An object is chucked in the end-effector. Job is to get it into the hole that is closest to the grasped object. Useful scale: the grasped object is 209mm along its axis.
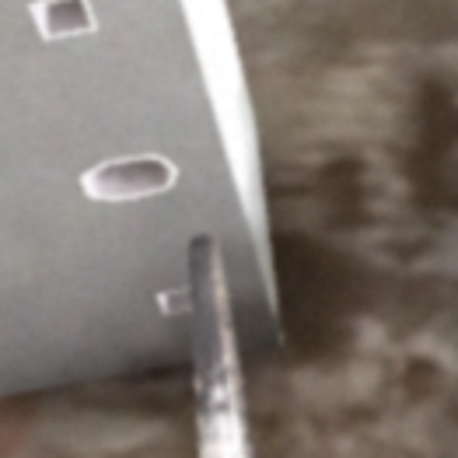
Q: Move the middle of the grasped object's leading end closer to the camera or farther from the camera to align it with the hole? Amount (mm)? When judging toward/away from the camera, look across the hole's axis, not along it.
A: 3 mm farther

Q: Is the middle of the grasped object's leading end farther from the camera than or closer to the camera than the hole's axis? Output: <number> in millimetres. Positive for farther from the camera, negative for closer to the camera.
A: -3

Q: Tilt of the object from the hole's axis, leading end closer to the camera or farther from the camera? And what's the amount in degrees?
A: 2 degrees farther

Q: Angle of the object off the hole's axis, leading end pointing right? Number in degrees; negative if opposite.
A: -1

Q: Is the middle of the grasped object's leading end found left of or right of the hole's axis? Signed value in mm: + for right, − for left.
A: +8
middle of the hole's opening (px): (130, 178)
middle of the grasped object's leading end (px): (202, 236)
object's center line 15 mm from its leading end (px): (213, 336)
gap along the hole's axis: 13 mm
